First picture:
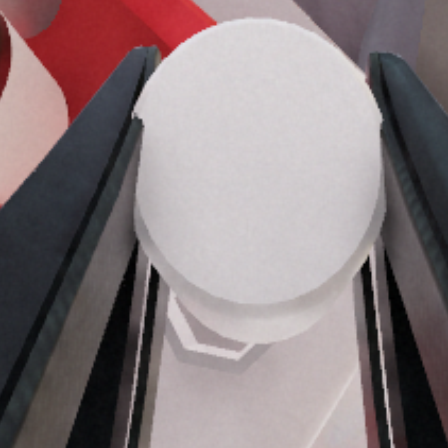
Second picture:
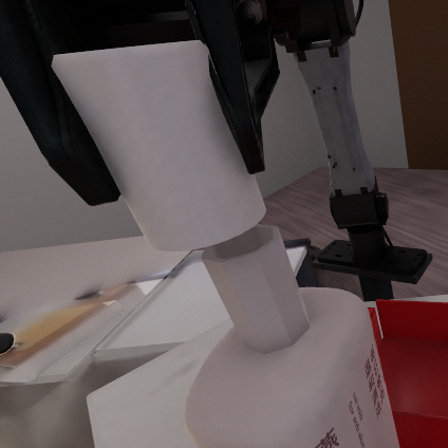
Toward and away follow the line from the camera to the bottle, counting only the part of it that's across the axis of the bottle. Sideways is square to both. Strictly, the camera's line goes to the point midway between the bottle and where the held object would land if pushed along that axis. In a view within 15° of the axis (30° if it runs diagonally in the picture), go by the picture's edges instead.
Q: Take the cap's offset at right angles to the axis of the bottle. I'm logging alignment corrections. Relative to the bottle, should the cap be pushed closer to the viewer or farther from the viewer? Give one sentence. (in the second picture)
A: It should be pushed farther from the viewer.

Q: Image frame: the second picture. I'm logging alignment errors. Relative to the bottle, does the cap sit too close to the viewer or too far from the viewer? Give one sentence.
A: It sits too close to the viewer.

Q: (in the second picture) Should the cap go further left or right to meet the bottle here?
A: right

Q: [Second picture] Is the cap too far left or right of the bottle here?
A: left

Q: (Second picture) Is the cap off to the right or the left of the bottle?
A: It's off to the left.

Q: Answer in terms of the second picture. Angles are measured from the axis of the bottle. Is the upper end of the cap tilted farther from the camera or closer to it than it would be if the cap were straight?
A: closer

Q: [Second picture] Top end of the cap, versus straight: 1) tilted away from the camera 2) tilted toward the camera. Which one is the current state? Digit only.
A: 2

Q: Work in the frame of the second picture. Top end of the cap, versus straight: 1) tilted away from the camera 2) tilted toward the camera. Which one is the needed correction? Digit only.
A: 1
